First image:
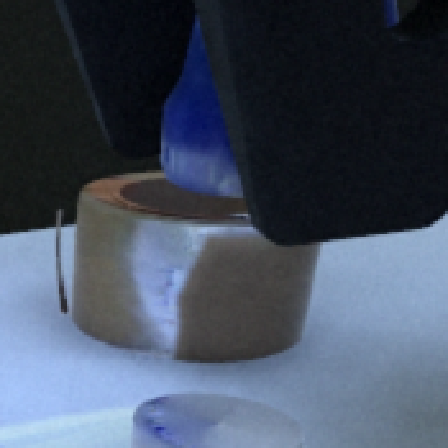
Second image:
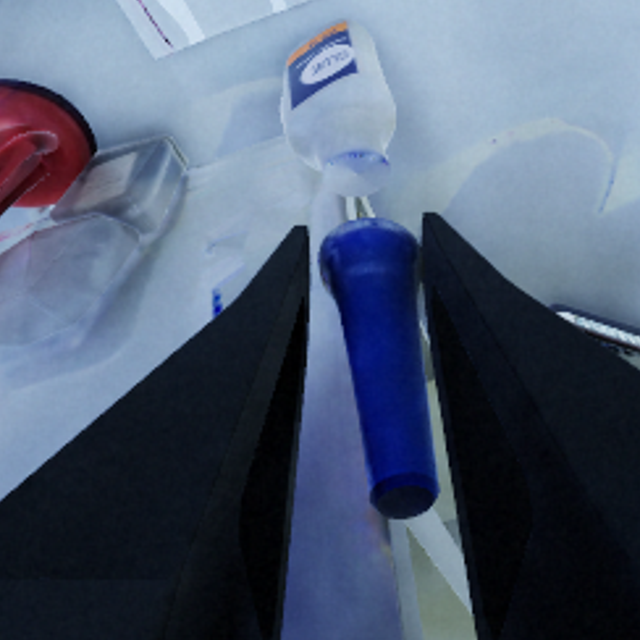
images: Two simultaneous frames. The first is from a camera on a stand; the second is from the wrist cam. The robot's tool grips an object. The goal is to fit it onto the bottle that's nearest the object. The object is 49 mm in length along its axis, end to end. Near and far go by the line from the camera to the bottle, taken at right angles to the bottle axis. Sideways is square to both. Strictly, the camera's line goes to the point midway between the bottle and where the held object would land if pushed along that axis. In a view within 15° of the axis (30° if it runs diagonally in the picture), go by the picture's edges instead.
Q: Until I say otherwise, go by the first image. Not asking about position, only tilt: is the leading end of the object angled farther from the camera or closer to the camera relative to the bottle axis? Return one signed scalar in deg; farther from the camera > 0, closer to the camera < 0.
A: 4
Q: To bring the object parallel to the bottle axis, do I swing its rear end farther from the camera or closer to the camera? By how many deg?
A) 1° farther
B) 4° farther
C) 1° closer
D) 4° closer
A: B
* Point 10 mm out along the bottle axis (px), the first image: [231, 329]
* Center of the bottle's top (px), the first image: [216, 423]
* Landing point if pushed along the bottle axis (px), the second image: [356, 180]
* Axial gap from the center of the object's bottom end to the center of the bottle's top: 25 mm
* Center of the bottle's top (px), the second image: [356, 173]
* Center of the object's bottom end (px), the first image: [281, 164]
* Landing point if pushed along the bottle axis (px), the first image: [236, 422]
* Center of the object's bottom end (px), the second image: [368, 254]
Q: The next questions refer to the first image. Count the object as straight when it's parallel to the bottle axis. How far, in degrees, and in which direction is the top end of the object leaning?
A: 5° to the left
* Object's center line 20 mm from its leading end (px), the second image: [380, 329]
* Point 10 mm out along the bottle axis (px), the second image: [361, 200]
